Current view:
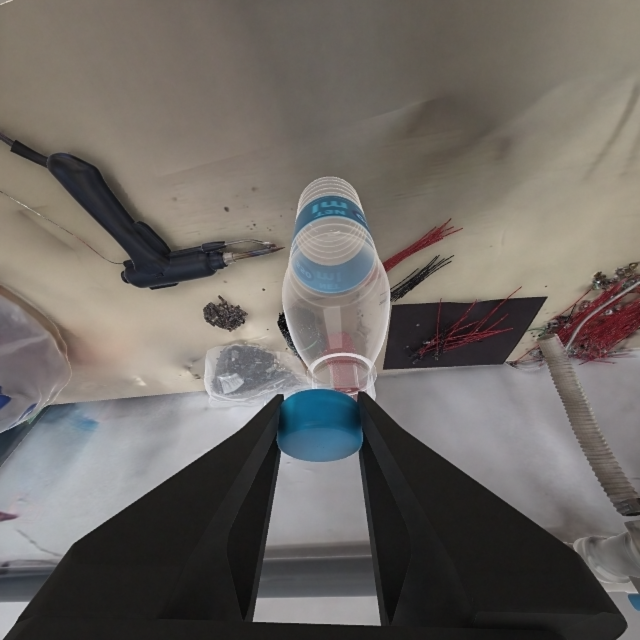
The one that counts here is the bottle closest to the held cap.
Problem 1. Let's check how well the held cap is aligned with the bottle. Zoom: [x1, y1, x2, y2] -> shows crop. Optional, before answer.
[220, 310, 420, 510]
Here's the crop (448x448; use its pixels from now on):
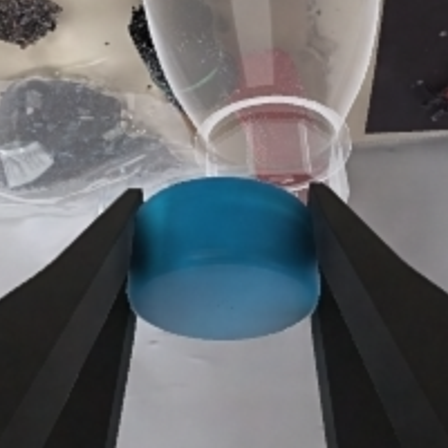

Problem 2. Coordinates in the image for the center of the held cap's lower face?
(223, 226)

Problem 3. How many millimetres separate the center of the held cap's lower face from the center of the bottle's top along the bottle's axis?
2 mm

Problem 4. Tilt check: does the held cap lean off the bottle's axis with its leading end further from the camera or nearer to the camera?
further

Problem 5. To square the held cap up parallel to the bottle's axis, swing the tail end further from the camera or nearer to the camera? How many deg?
further, 1.5 degrees

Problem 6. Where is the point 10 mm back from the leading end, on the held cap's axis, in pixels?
(223, 280)

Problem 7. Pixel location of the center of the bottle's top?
(276, 208)

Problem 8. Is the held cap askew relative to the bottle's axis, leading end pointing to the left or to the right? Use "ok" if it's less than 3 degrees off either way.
ok

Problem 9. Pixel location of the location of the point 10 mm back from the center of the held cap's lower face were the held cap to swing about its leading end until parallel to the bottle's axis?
(223, 281)

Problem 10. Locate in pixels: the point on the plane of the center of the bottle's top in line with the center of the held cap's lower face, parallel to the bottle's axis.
(223, 215)

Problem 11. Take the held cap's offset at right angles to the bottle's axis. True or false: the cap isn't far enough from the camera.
False

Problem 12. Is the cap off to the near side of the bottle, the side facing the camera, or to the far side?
far

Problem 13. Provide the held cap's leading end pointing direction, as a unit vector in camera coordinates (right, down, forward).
[0.00, -0.66, 0.75]
